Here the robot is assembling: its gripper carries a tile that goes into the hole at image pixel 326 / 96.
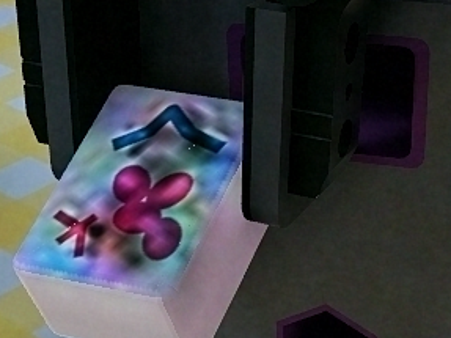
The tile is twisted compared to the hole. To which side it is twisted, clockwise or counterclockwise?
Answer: Counterclockwise
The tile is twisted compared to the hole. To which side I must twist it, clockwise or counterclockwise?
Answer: Clockwise
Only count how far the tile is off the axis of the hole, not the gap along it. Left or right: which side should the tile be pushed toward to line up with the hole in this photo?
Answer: right
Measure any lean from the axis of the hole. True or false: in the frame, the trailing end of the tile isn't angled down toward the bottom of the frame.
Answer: False
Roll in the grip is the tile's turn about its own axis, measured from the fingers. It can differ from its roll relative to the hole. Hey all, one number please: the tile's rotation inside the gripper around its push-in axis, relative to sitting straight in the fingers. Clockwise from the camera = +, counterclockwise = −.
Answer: -3°
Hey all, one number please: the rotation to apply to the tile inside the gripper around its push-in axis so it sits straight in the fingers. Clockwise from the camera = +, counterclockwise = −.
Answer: 3°
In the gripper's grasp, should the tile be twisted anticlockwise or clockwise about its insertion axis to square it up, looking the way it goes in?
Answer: Clockwise
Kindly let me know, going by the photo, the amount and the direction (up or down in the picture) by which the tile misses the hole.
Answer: Down, 5 mm
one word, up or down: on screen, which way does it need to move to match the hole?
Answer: up
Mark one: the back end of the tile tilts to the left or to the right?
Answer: left
